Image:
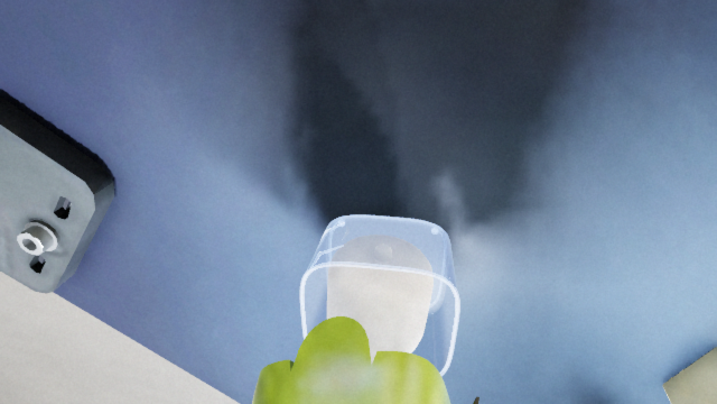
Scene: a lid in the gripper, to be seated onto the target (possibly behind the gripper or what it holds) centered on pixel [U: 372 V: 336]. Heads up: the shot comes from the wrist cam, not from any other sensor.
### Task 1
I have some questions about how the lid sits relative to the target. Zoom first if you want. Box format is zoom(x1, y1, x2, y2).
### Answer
zoom(280, 214, 470, 404)
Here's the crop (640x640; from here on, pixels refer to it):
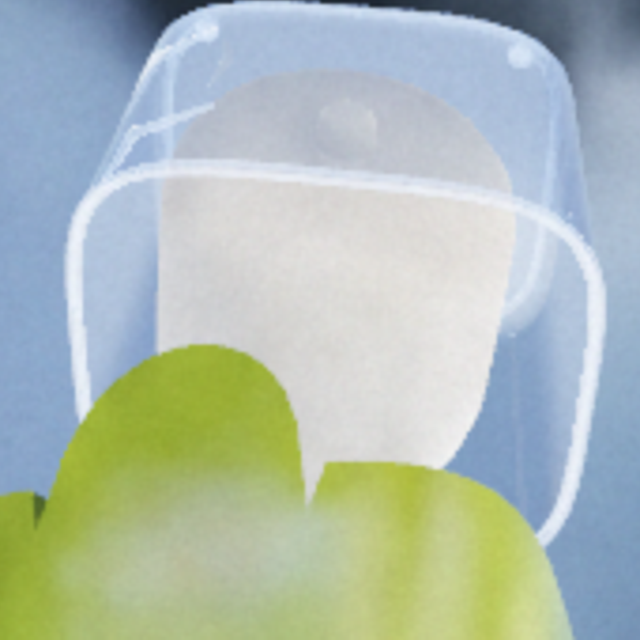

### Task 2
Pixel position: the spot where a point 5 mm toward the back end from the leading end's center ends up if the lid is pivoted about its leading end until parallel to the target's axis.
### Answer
(274, 584)

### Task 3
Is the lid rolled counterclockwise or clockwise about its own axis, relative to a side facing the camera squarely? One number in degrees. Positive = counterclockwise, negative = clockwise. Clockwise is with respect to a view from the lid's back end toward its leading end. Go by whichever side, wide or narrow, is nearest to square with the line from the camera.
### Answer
18

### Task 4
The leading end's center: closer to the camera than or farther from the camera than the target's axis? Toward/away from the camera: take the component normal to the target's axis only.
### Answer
closer

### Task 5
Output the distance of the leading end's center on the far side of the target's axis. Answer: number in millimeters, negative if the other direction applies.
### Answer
-2.4

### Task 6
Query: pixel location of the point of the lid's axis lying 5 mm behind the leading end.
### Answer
(278, 590)

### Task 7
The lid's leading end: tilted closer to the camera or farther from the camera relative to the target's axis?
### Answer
closer

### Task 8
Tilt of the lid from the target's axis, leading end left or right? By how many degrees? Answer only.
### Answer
left, 5°

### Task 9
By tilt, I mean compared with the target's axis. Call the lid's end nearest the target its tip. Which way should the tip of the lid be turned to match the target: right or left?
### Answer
Right

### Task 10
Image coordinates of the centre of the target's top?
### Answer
(310, 413)

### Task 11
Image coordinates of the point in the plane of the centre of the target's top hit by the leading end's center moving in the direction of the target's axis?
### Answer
(304, 392)

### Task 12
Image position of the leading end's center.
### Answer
(283, 526)

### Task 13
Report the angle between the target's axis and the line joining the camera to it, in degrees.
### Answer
48°

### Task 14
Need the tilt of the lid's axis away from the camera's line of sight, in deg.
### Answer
60°

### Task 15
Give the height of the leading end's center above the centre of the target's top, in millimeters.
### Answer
13.6 mm

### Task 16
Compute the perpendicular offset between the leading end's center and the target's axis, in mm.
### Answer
2.5 mm
